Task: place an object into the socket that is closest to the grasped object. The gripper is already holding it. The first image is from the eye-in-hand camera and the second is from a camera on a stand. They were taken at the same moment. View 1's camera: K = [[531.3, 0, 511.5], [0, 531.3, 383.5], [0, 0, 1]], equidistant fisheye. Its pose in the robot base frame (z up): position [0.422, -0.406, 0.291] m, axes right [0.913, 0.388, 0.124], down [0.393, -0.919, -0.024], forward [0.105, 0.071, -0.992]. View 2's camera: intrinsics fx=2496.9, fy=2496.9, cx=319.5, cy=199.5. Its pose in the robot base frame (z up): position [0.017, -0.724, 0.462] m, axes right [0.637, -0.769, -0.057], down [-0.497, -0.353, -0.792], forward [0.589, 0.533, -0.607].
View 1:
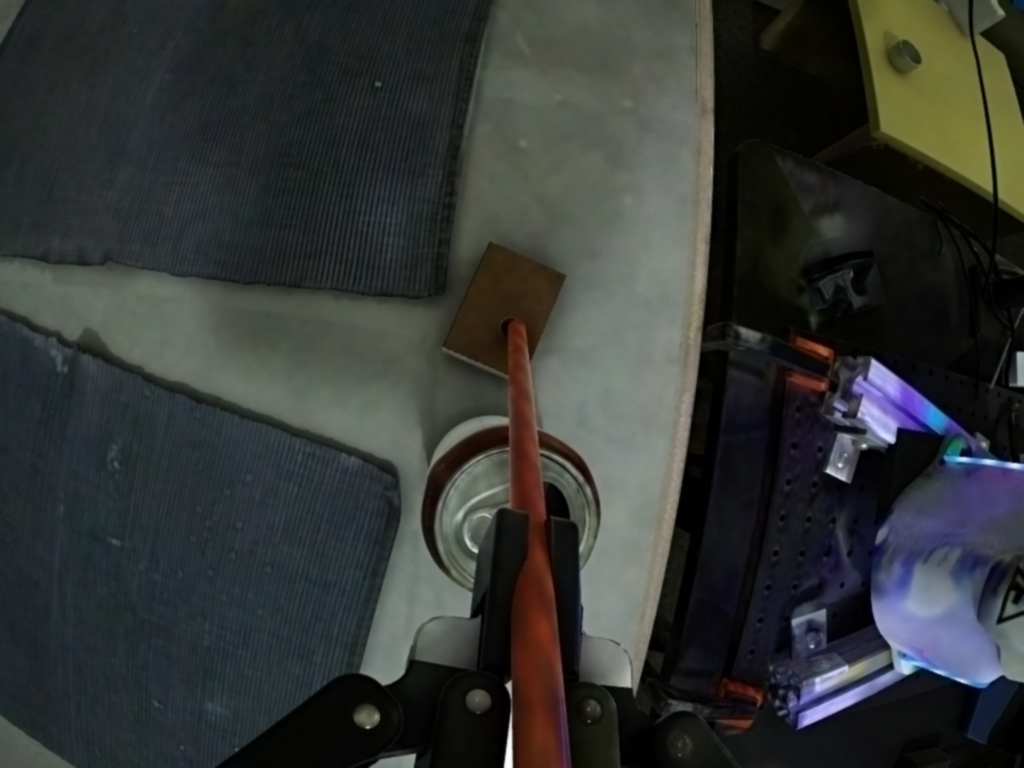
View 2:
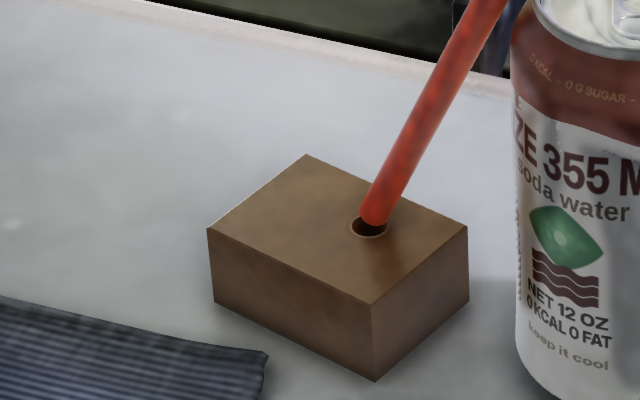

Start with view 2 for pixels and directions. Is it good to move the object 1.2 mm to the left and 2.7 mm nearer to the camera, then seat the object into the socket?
No. Tilt the object's top 21° to the left and 14° further from the camera, pivoting on its lower end. Then make that move, and push it straight in.
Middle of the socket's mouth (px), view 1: [510, 327]
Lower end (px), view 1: [516, 328]
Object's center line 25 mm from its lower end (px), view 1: [517, 343]
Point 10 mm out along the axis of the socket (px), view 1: [513, 325]
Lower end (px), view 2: [373, 214]
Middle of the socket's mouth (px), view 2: [369, 225]
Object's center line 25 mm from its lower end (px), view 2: [402, 160]
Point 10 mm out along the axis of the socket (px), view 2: [367, 197]
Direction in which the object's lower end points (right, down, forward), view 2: [-0.31, 0.60, 0.74]
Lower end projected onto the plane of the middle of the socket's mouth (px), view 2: [373, 219]
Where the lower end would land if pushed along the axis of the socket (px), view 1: [516, 328]
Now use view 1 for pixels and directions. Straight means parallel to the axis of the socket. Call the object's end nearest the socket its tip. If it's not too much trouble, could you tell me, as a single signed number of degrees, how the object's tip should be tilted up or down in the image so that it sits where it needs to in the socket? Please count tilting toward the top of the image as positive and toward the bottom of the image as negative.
-24°
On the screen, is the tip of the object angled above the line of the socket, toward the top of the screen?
Yes
